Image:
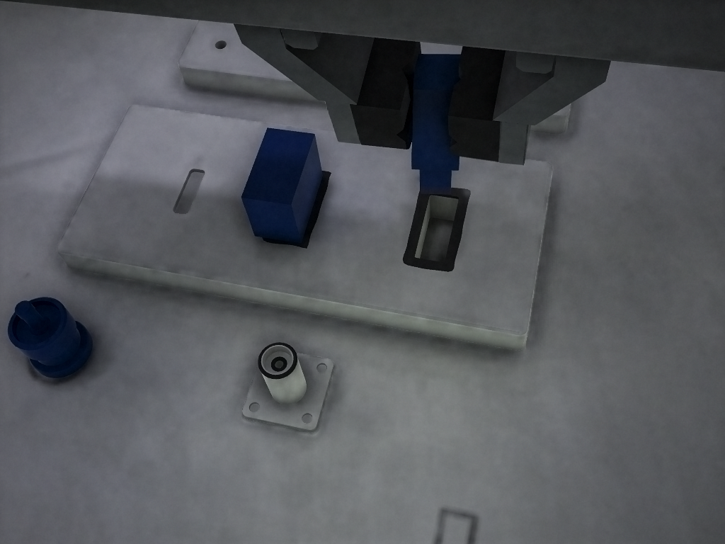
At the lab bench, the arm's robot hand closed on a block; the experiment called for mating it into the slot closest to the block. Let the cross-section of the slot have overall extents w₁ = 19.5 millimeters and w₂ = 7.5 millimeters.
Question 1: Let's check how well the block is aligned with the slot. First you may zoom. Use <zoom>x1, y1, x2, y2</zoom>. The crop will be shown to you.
<zoom>260, 100, 580, 420</zoom>
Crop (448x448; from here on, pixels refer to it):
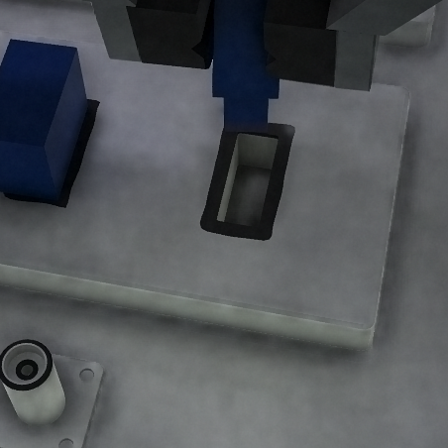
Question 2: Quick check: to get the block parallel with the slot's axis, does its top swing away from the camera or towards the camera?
Towards
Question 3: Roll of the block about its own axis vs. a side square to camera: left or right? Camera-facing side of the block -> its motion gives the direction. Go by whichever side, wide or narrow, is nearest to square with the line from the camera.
Left
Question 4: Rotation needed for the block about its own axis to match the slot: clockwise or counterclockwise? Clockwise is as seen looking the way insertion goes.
Clockwise
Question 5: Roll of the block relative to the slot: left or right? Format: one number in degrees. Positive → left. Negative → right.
-9
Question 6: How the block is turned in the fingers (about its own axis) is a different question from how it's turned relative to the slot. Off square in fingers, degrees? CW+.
-9°
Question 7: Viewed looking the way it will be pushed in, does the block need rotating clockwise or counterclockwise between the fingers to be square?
clockwise
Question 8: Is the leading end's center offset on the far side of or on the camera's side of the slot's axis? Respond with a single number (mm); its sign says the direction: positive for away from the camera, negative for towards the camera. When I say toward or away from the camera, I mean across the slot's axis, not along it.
1.9
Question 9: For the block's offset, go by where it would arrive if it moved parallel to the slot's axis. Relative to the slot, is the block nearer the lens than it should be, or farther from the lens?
Farther
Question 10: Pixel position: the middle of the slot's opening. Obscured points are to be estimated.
(248, 177)
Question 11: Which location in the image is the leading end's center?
(248, 85)
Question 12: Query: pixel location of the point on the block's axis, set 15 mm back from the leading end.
(248, 17)
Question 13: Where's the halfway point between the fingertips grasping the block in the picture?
(249, 38)
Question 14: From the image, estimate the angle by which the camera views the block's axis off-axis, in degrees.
40 degrees
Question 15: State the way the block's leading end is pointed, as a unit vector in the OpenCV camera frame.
[0.08, 0.54, 0.84]
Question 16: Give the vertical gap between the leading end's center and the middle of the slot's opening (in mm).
22.6 mm
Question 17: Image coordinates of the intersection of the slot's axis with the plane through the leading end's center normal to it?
(249, 95)
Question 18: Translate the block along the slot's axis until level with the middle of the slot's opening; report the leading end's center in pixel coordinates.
(247, 168)
